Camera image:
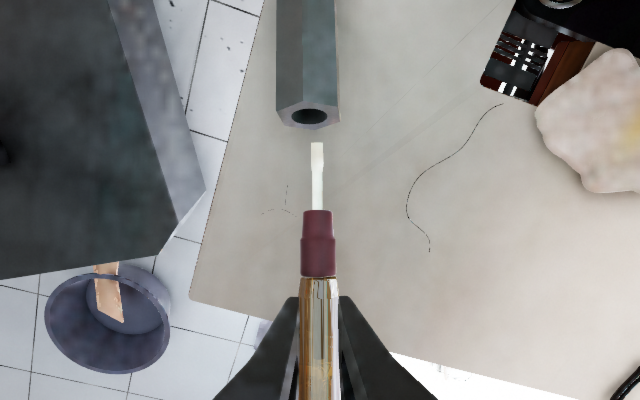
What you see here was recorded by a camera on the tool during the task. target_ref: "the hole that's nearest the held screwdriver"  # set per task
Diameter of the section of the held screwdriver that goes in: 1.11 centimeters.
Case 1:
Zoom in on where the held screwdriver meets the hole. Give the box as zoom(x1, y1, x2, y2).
zoom(170, 50, 420, 300)
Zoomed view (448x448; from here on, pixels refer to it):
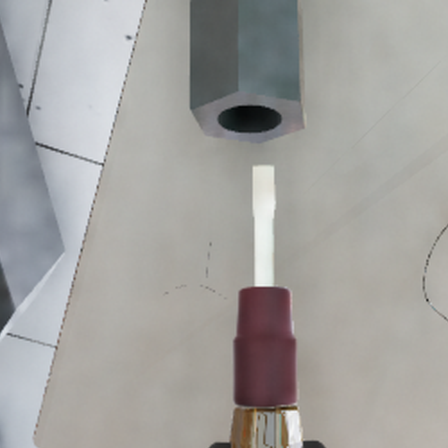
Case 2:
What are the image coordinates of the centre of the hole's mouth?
(249, 119)
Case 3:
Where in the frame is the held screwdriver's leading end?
(263, 166)
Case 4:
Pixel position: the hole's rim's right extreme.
(282, 119)
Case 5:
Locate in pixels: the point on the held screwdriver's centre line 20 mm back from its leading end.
(264, 277)
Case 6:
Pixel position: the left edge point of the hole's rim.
(217, 120)
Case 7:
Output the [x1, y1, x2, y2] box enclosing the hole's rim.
[217, 104, 282, 133]
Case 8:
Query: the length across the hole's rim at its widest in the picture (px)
65
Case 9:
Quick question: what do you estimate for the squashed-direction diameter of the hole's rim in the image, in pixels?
28
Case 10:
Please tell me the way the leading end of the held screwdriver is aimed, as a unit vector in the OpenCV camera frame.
[-0.01, -0.99, 0.13]
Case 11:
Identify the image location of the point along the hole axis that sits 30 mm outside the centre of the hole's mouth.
(252, 276)
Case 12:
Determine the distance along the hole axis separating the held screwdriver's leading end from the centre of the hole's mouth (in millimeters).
11
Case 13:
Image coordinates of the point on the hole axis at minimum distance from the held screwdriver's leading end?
(250, 172)
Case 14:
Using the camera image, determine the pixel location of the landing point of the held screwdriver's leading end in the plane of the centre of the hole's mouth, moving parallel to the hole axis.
(262, 112)
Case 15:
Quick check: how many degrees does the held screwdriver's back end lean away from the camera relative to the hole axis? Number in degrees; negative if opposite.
5
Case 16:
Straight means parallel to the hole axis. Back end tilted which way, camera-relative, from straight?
Away from the camera.
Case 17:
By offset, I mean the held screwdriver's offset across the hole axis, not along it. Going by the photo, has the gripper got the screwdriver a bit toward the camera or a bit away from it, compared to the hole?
A bit toward the camera, 3 mm.
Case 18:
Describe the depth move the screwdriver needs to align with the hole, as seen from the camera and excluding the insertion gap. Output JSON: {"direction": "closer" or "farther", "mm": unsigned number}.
{"direction": "farther", "mm": 3}
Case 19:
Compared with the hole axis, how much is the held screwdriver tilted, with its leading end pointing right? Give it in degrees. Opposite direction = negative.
0
